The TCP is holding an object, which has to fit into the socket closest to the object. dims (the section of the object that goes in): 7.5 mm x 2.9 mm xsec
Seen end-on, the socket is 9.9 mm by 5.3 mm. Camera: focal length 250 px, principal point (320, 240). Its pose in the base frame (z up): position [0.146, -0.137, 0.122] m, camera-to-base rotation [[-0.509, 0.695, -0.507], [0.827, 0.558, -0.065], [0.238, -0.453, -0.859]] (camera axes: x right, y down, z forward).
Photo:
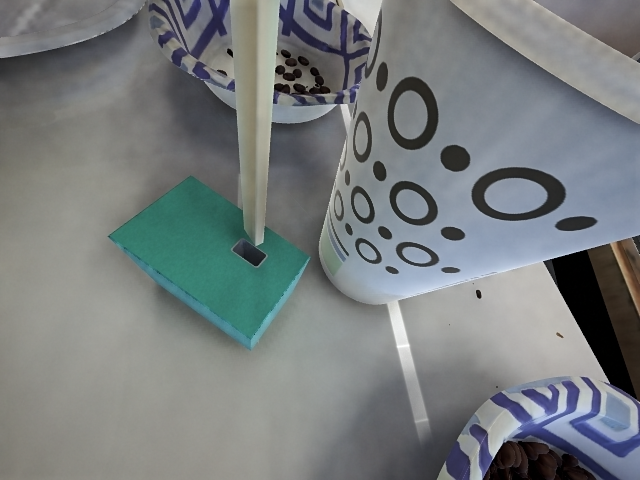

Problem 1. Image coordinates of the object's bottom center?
(253, 235)
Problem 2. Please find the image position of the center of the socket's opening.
(249, 252)
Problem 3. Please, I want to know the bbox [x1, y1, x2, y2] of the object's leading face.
[243, 224, 263, 246]
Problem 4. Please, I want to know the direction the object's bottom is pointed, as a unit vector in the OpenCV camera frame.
[-0.23, 0.48, 0.85]
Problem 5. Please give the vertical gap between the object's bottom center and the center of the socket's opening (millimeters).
6.9 mm
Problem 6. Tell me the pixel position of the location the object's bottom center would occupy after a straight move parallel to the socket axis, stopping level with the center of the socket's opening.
(253, 244)
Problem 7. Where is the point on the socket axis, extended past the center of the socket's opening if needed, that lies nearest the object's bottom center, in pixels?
(249, 243)
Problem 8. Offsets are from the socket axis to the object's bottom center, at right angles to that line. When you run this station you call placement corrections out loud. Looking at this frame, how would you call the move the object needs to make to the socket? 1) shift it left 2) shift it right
1
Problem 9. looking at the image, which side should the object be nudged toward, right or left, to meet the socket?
left
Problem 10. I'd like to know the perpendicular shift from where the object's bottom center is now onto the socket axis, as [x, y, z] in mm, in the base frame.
[3.0, 0.8, 0.0]
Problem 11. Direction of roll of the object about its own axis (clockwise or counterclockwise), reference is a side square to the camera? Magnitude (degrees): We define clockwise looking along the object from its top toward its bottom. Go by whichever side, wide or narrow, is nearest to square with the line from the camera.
counterclockwise, 29.6°
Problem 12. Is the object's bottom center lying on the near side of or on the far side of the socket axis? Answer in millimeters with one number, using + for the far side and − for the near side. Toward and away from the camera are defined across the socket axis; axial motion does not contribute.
2.8
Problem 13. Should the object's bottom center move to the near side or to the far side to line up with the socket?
near side
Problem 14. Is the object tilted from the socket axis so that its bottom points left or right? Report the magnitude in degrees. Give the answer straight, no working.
right, 0.3°
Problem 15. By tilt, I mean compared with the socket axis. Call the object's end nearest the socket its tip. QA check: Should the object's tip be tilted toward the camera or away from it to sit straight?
The tip should be tilted 1.9° away from the camera.
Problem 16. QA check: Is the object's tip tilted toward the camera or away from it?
The tip is tilted 1.9° toward the camera.
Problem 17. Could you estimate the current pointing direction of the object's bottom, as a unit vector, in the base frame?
[0.02, 0.02, -1.00]
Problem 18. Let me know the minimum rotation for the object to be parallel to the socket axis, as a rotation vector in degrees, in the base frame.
[-1, 1, 0]
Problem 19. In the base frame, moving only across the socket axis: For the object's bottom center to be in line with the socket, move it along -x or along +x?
+x
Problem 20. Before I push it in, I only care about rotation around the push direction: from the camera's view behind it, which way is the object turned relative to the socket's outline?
Clockwise
